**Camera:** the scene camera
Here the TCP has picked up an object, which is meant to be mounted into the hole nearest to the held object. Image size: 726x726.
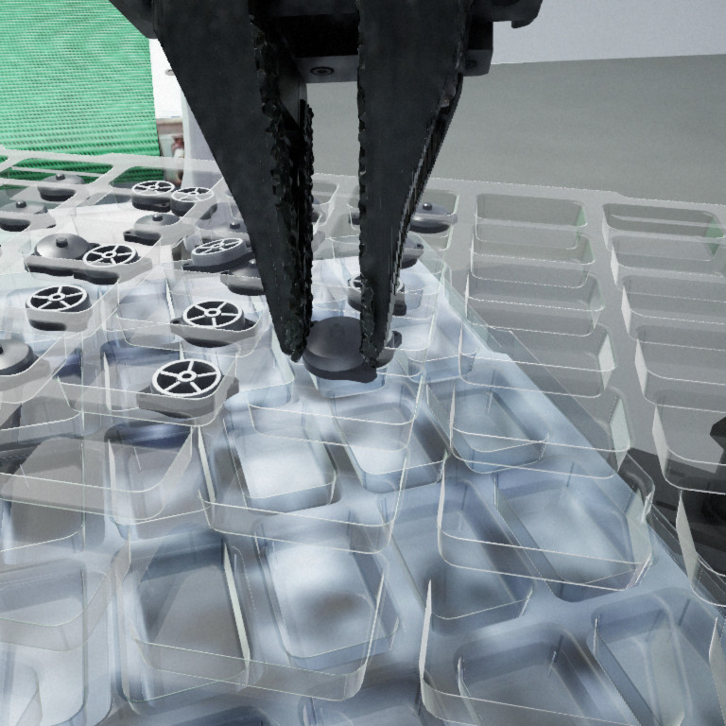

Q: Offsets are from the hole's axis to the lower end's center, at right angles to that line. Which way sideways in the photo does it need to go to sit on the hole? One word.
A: left

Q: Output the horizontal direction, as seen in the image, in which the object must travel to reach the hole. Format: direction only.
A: left

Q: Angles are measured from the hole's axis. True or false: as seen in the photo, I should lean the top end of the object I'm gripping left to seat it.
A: False

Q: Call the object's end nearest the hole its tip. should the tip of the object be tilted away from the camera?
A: no

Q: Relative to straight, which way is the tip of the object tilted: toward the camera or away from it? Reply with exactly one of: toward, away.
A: away

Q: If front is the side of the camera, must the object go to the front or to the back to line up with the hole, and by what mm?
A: To the front, 4 mm.

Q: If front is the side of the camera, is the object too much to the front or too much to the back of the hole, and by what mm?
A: Too much to the back, 4 mm.

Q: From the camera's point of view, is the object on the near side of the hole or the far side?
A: The far side.
